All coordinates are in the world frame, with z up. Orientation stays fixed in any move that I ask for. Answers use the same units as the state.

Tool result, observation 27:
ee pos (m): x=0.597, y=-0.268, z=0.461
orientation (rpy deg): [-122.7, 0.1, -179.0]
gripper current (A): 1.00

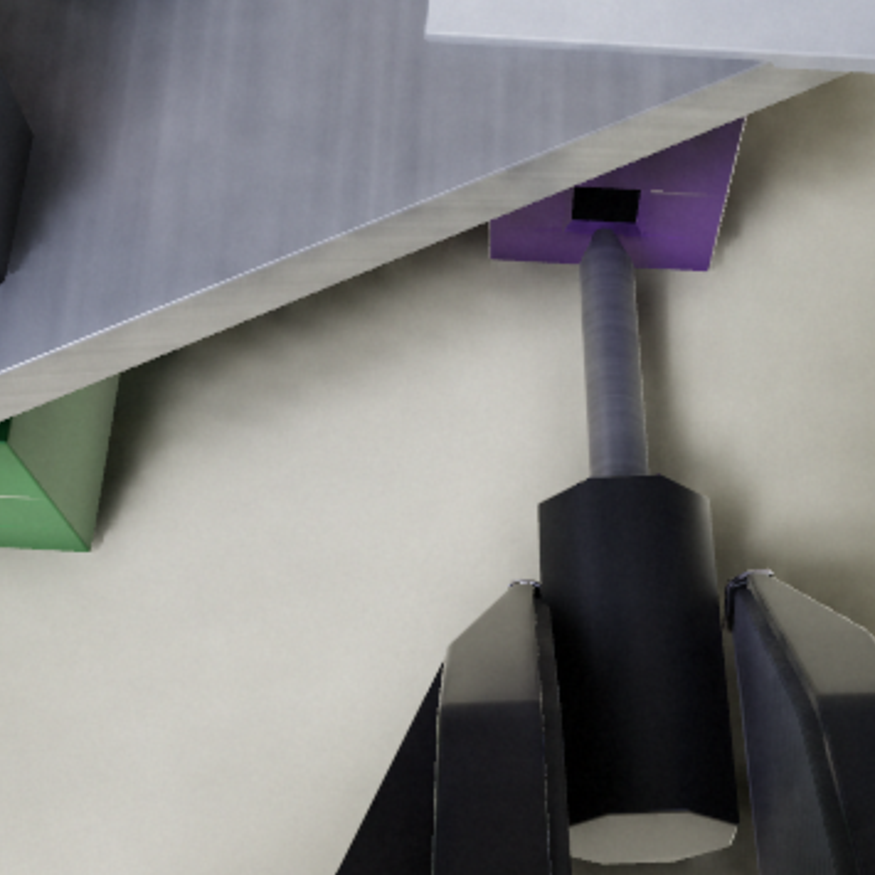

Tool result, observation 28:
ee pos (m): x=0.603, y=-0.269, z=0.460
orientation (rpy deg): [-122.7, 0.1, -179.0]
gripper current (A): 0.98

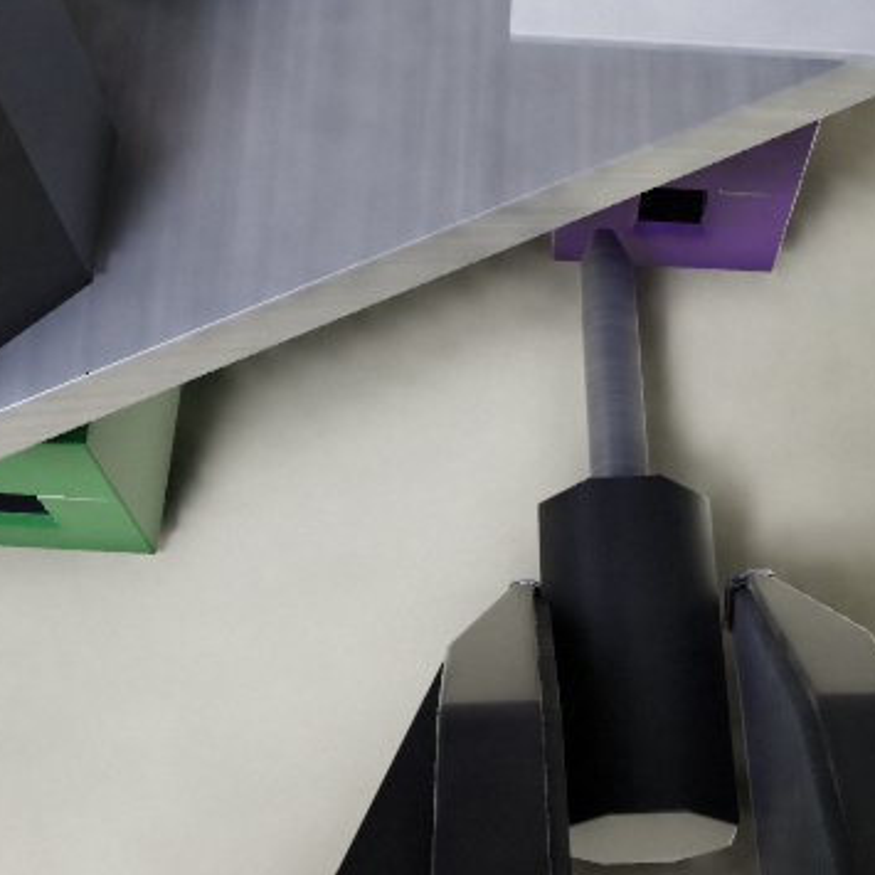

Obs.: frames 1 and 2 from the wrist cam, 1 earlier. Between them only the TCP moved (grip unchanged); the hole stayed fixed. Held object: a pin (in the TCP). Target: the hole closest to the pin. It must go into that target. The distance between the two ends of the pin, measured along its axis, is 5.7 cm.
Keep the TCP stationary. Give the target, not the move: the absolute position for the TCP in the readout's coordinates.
x=0.603, y=-0.269, z=0.460
